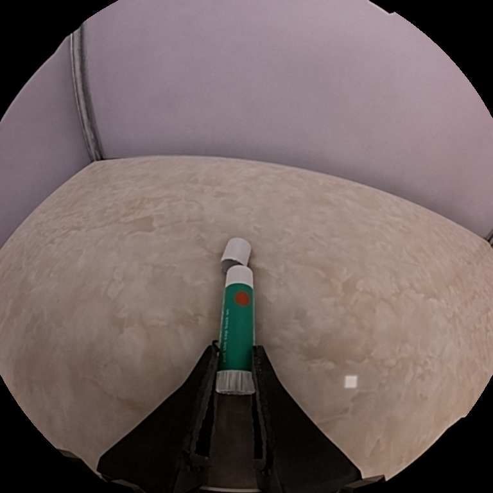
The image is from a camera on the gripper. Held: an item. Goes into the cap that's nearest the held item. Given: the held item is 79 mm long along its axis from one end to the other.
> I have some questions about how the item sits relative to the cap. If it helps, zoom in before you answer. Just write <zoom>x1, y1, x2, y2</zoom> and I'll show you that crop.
<zoom>170, 240, 300, 370</zoom>
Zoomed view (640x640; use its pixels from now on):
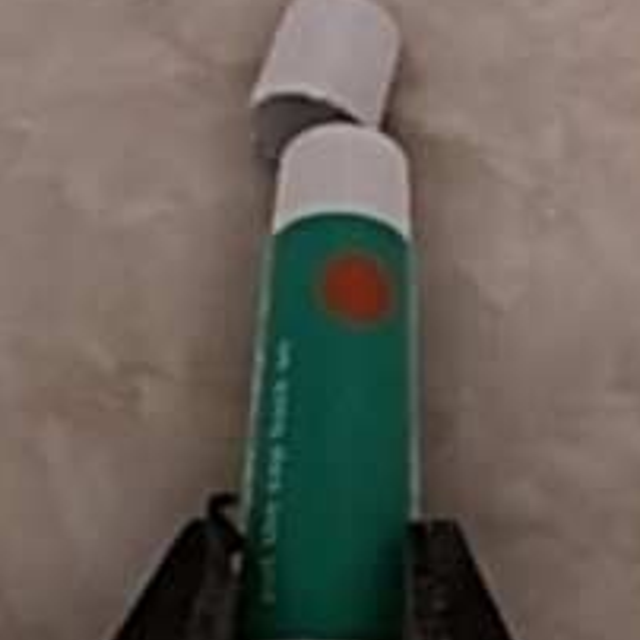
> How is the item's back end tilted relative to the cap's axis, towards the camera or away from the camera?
towards
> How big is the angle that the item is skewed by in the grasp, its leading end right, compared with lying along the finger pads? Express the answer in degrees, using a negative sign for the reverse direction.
0
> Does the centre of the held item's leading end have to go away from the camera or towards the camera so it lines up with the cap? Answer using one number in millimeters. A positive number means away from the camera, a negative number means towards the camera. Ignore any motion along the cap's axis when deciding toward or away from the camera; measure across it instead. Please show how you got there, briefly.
Leading end at [344, 166], cap at [307, 134]
Gap along the axis ≈ 5.4 mm
Pushed straight in, it lands at [353, 136]
Its miss has a component of 11.3 px towards the camera
Scale that way ≈ 3.91 px/mm
Offset = 11.3 / 3.91 = 2.9 mm
So: 2.9
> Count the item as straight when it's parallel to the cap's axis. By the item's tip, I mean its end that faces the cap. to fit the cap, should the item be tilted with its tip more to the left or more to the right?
right
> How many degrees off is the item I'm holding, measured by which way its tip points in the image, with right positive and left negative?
-10°
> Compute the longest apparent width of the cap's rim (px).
124 px
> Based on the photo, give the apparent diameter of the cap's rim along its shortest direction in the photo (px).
70 px
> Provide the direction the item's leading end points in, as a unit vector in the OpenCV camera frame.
[0.01, -0.64, 0.77]
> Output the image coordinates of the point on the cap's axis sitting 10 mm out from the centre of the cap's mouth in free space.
[289, 188]
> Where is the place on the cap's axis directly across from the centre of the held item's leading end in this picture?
[297, 163]
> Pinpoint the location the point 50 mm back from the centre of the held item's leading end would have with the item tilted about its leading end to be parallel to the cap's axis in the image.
[243, 501]
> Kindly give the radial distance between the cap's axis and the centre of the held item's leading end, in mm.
7.1 mm
